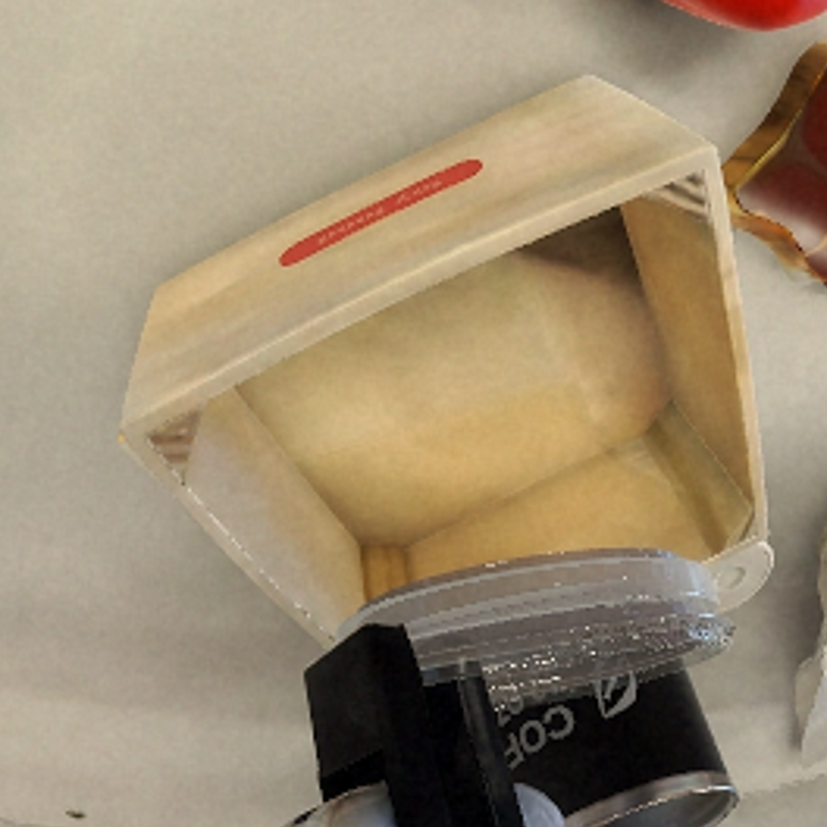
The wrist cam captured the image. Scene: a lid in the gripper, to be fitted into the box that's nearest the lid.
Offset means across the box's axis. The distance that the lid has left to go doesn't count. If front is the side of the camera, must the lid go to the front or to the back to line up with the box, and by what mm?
To the back, 6.6 mm.
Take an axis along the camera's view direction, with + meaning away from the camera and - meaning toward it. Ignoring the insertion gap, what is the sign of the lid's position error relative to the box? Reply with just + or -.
-
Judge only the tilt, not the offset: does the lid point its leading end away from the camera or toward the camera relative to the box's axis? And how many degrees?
toward, 23°
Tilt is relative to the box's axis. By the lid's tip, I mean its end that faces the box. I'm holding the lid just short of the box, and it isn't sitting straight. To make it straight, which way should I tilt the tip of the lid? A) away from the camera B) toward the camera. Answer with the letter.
A
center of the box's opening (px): [515, 500]
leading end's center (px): [522, 603]
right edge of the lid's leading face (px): [687, 570]
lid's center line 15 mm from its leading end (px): [534, 675]
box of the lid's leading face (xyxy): [354, 547, 688, 640]
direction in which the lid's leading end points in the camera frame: [-0.15, -0.86, 0.48]
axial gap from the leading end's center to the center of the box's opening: 34.2 mm
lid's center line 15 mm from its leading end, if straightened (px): [545, 662]
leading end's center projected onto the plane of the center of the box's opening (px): [481, 492]
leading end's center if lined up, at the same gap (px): [560, 608]
